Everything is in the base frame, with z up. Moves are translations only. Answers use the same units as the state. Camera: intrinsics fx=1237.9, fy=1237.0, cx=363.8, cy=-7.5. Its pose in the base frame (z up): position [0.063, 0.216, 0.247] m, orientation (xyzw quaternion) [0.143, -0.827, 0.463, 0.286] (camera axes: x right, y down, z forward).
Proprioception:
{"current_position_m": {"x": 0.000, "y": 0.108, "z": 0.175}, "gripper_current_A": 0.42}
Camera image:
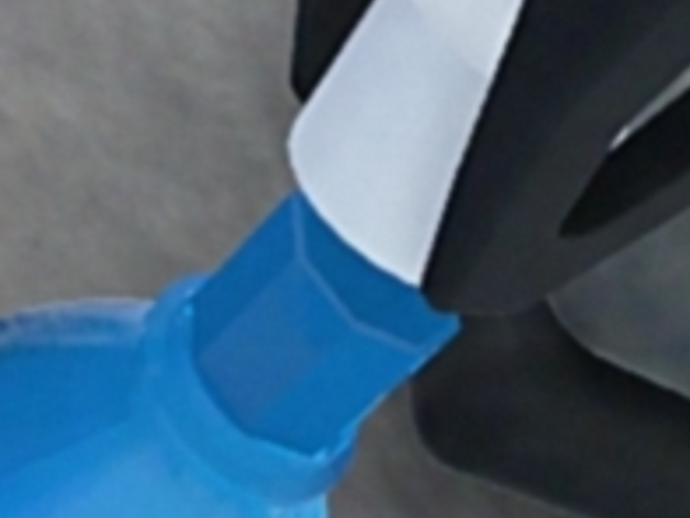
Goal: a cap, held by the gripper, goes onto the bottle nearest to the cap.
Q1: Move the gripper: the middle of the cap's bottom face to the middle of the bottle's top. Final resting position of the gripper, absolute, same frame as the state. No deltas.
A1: {"x": -0.001, "y": 0.112, "z": 0.168}
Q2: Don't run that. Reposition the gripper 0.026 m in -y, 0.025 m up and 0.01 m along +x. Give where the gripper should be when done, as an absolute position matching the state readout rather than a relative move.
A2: {"x": 0.010, "y": 0.082, "z": 0.200}
